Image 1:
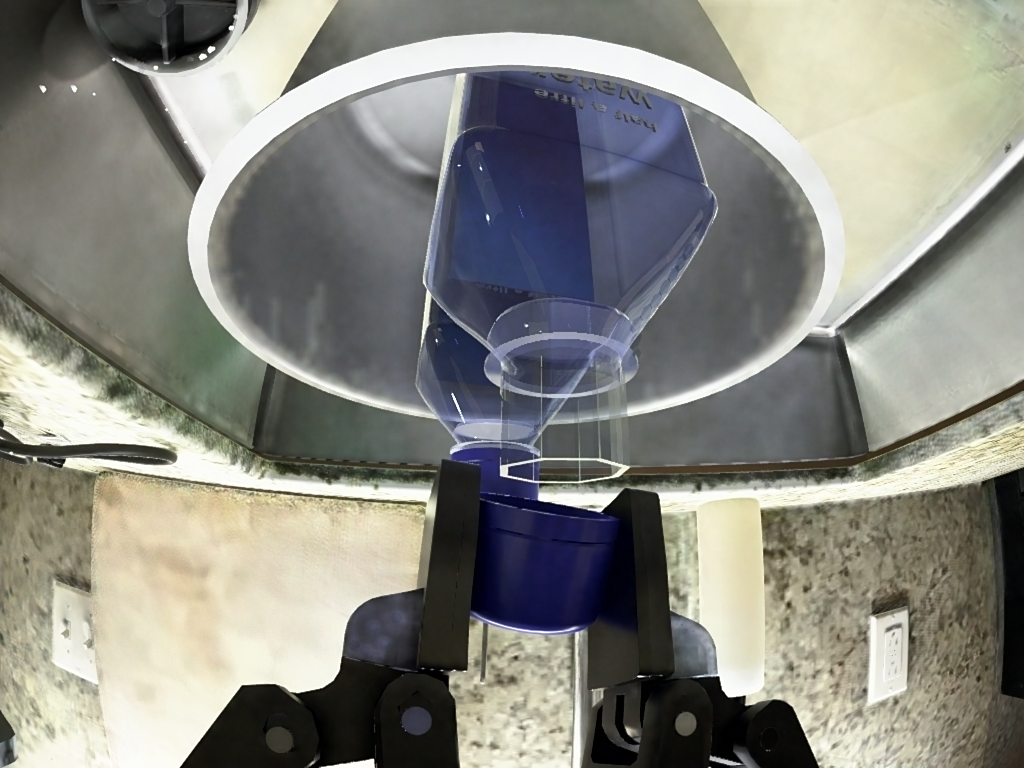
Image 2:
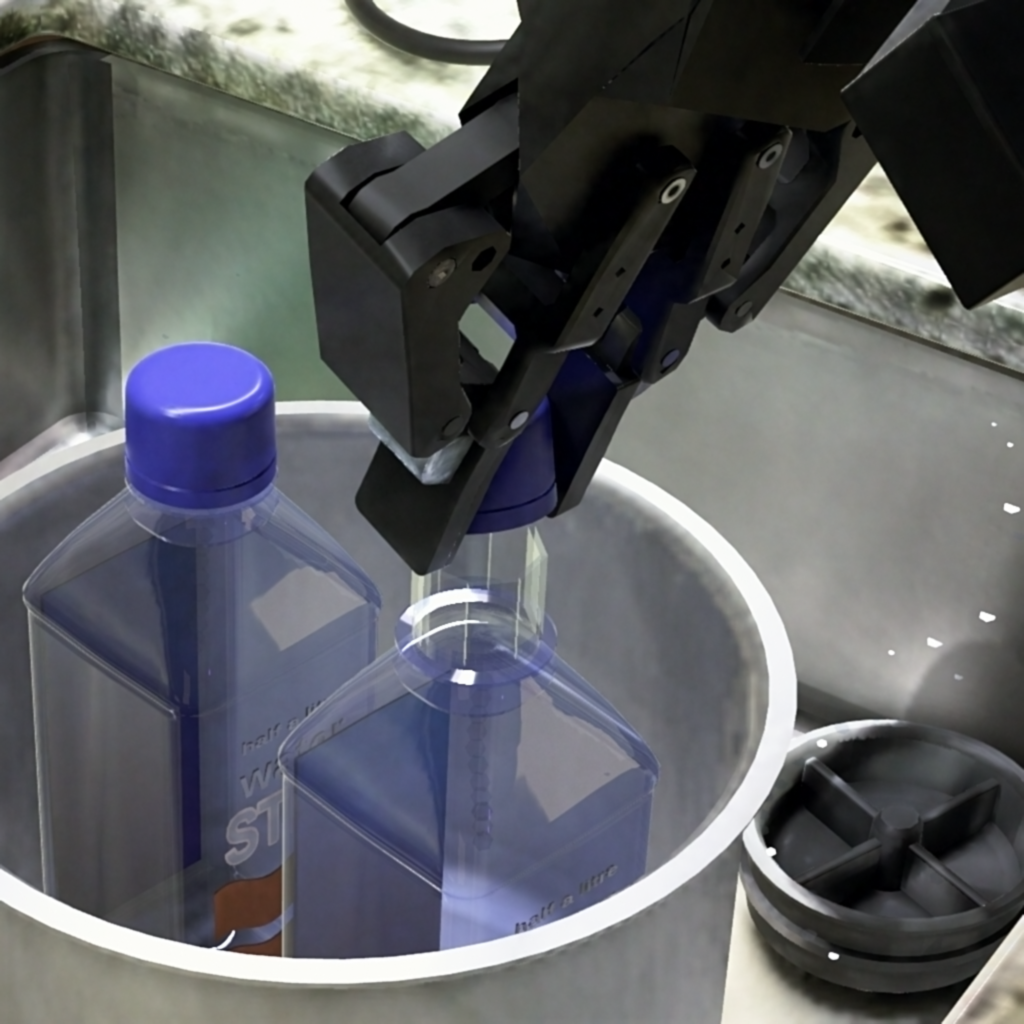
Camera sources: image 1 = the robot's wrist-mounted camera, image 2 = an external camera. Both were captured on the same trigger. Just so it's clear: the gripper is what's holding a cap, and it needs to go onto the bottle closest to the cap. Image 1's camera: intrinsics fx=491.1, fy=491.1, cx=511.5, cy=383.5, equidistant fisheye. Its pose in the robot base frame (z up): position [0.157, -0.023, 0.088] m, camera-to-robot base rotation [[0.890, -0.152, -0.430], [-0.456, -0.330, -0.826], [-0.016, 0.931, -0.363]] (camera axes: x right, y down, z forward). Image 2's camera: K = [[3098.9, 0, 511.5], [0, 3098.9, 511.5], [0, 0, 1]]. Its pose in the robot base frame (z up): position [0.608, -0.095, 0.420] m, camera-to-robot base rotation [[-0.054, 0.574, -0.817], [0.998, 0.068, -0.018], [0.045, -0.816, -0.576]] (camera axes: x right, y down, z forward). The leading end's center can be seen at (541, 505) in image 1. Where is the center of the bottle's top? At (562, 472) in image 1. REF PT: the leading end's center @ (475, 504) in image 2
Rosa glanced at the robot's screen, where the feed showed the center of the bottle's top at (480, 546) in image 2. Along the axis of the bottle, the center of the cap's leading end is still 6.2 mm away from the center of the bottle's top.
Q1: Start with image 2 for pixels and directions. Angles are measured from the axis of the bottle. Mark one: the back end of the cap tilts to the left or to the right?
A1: left
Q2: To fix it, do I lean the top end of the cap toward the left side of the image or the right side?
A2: Right side
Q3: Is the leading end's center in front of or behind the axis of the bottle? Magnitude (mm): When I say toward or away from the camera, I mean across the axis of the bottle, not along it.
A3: Behind, 5.3 mm
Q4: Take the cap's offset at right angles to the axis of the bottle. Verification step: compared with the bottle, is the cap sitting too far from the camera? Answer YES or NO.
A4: YES
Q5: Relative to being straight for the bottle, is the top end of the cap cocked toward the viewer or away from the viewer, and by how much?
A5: Away from the viewer, 14°
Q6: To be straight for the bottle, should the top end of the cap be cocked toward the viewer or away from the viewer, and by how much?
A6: Toward the viewer, 14°
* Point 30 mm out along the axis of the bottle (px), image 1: (562, 627)
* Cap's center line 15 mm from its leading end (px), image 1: (527, 577)
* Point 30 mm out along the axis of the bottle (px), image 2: (486, 417)
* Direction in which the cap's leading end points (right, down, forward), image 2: [0.05, 0.93, 0.36]
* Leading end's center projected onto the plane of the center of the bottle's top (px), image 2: (473, 530)
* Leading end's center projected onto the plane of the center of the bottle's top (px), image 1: (541, 475)
